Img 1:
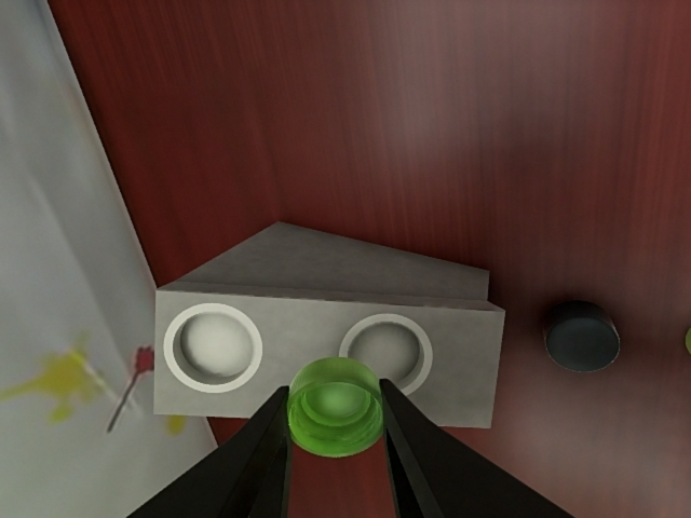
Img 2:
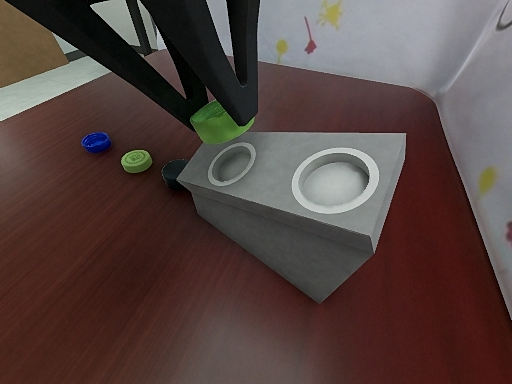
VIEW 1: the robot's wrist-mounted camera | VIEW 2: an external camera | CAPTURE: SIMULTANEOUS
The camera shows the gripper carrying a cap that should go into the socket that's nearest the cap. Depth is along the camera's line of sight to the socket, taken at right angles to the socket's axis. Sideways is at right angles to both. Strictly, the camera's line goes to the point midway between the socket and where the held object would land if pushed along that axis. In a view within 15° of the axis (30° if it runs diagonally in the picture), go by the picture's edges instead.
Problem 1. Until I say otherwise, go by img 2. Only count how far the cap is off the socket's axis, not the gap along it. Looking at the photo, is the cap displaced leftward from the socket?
No
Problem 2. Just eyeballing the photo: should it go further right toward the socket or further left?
It should go further left.
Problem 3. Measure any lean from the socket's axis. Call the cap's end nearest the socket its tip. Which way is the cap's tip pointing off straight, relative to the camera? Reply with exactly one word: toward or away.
toward
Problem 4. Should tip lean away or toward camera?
away
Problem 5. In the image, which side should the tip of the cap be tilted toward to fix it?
Right
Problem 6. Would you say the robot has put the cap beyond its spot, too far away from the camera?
No
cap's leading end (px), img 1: [335, 391]
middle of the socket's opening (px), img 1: [385, 357]
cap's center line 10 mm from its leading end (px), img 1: [336, 413]
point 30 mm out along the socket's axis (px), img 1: [400, 391]
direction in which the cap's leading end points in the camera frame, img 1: [-0.04, -0.33, 0.94]
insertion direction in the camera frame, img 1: [-0.05, -0.12, 0.99]
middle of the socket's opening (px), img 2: [230, 163]
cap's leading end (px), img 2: [228, 129]
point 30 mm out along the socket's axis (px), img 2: [202, 130]
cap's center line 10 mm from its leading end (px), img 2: [219, 111]
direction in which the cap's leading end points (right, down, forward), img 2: [0.36, 0.70, 0.61]
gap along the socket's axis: 29.5 mm
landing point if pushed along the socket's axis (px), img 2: [255, 164]
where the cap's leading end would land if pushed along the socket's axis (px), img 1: [334, 358]
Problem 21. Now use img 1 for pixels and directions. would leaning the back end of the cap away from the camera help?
no
